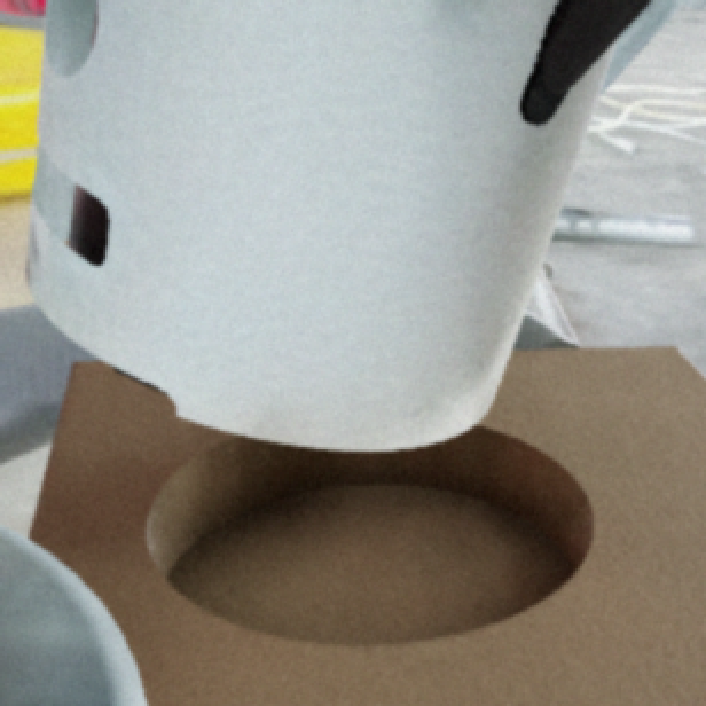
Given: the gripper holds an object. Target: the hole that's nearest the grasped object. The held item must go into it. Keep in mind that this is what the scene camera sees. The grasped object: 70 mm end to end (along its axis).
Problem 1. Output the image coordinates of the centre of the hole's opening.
[381, 508]
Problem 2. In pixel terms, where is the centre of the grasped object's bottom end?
[281, 336]
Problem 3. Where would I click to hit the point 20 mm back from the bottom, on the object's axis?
[311, 187]
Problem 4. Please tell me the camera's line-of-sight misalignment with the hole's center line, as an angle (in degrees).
57
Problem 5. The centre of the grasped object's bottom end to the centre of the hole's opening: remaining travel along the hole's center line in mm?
22.1 mm
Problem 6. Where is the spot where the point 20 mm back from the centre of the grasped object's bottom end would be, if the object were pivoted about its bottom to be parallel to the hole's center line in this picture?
[276, 180]
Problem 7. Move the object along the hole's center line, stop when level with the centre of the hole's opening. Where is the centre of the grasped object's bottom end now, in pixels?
[285, 484]
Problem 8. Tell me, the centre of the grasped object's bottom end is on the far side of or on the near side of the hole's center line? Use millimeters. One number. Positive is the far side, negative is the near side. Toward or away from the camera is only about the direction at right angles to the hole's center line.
6.6
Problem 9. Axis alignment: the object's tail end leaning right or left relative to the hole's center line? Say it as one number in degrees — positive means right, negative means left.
11
